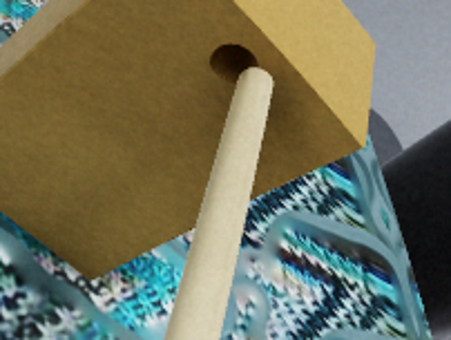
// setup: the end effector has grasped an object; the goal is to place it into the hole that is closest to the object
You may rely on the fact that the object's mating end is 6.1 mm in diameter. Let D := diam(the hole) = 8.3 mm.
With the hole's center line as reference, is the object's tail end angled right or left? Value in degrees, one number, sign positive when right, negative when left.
1

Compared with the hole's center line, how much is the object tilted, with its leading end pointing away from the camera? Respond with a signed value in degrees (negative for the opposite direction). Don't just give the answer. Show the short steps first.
If it were straight, the object would be seen about 35° from end-on
It's seen about 32° from end-on
Its tail end leans 35 - 32 = 3° toward the camera, so its leading end points away from the camera
Answer: 3

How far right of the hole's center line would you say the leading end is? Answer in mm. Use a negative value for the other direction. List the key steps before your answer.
Leading end at (256,79), hole at (233,64)
Gap along the axis ≈ 2.7 mm
Pushed straight in, it lands at (258,71)
Its miss has a component of 26.1 px right
Scale that way ≈ 5.79 px/mm
Offset = 26.1 / 5.79 = 4.5 mm
Answer: 4.5

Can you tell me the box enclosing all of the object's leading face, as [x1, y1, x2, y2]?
[239, 64, 273, 93]

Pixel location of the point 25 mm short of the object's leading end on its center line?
(235,164)

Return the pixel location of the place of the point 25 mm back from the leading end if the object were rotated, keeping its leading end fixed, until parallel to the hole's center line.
(229,169)

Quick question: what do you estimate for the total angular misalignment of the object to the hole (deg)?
3
